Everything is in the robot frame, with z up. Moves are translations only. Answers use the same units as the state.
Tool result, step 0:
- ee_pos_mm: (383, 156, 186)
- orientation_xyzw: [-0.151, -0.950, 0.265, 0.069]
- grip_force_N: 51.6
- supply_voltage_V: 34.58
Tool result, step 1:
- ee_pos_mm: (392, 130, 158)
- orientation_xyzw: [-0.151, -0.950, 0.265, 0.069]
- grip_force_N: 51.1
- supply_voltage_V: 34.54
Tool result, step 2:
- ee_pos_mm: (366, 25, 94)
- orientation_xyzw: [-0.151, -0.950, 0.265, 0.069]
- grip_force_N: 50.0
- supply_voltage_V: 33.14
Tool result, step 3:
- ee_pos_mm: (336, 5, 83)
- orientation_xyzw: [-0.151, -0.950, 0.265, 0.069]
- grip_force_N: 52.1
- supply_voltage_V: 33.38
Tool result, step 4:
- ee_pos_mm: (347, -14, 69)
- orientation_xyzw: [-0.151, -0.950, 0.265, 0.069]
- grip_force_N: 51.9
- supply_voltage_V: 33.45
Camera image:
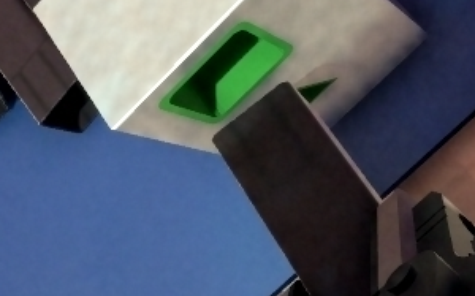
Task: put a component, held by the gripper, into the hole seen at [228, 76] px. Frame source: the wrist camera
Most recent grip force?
51.9 N

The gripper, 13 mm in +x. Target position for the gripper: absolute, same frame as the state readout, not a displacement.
(360, -14, 69)
